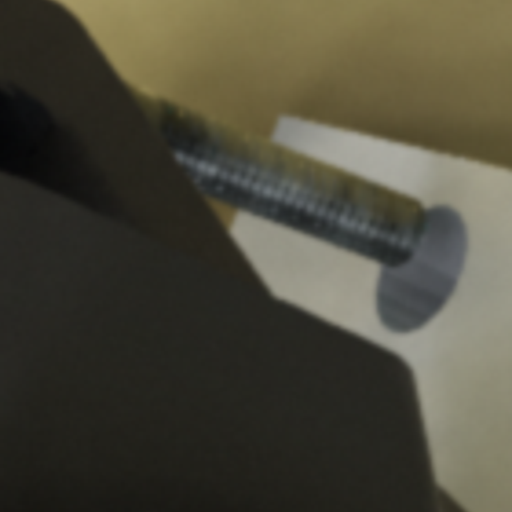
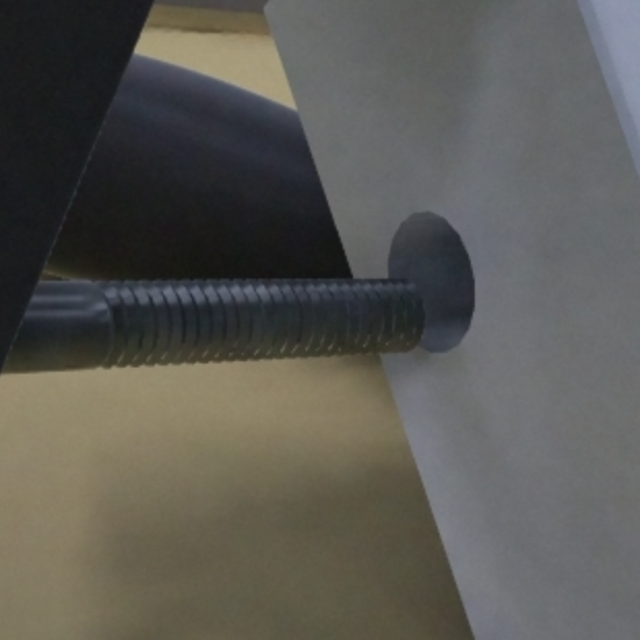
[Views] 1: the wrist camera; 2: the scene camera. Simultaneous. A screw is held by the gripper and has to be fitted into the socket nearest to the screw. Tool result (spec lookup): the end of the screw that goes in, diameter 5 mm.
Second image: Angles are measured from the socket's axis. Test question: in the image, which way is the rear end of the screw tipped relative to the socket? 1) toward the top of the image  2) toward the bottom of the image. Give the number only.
1
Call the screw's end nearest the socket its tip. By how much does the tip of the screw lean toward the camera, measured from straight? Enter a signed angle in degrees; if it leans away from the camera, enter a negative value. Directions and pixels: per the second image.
-3°
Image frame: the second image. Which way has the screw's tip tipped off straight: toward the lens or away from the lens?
Away from the lens, by 3°.
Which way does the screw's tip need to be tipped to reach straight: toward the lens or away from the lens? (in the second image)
Toward the lens, by 3°.
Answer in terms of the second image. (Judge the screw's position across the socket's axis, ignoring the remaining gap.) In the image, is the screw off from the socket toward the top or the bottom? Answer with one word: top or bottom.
bottom
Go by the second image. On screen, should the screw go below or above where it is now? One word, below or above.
above
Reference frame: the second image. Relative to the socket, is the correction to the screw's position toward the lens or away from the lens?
Toward the lens
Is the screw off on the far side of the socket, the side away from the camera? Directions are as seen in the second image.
Yes
